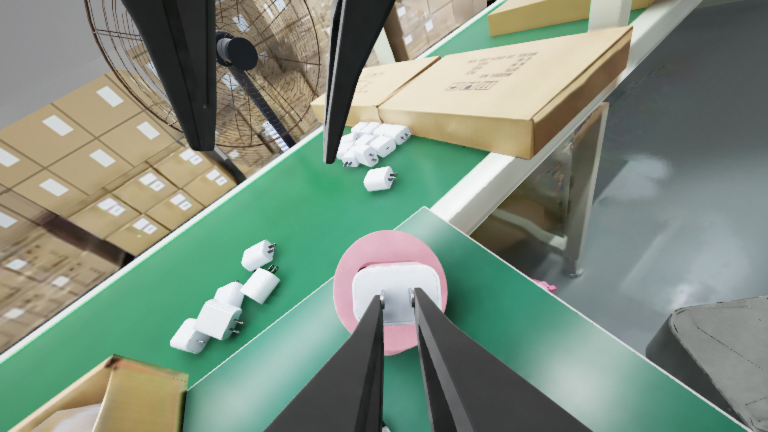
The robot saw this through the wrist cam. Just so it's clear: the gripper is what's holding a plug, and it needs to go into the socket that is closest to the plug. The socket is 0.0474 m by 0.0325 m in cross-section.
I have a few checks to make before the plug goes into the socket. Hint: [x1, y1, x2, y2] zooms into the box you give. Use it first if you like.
[310, 200, 480, 370]
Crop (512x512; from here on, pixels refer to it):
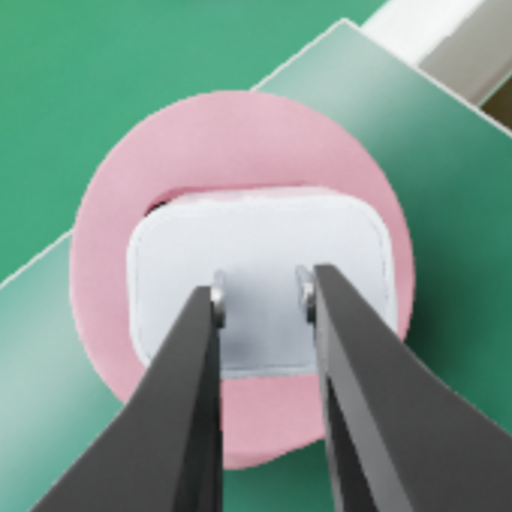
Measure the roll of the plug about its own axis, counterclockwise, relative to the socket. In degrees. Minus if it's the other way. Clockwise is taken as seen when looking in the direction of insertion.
-0.1
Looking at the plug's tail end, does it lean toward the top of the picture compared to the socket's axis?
no
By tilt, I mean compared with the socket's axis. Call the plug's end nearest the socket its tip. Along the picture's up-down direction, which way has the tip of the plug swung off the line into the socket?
Upward
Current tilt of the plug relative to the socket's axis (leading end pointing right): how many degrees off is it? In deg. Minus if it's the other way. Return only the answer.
12.3
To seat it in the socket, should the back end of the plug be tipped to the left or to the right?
right
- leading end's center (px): [256, 253]
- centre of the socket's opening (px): [249, 258]
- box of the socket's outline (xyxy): [138, 179, 361, 346]
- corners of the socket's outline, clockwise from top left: [138, 189], [341, 179], [361, 327], [145, 346]
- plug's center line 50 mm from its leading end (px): [262, 296]
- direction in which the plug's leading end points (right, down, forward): [0.03, 0.14, 0.99]
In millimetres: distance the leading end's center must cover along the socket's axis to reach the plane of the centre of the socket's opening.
Hard to tell from nearly end-on: probably 0 to 18 mm. A side view would settle it.
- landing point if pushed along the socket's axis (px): [249, 257]
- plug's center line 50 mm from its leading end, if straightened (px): [333, 218]
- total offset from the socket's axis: 0 mm
